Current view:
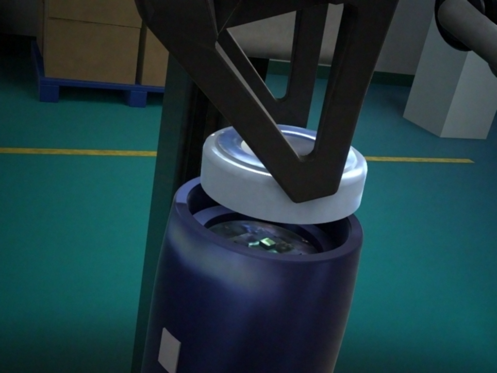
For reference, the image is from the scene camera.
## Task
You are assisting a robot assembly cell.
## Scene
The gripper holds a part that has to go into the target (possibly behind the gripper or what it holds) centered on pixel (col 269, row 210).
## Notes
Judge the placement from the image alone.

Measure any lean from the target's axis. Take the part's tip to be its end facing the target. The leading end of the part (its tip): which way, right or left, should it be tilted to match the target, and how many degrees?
Left, 4°
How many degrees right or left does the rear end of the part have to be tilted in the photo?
4° right.
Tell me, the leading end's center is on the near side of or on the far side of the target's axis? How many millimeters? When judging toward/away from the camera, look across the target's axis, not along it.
far side, 3.0 mm
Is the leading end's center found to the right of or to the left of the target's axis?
right
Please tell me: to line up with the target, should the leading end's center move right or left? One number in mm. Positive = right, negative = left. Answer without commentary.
-2.0
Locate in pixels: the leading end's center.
(280, 185)
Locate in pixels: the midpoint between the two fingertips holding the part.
(300, 162)
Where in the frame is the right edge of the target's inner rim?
(351, 228)
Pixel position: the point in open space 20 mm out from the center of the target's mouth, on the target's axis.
(280, 161)
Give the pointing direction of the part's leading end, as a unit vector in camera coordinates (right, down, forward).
[-0.11, 0.91, 0.41]
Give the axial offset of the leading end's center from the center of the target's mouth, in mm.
9.5 mm
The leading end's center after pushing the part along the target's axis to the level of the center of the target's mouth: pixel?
(275, 208)
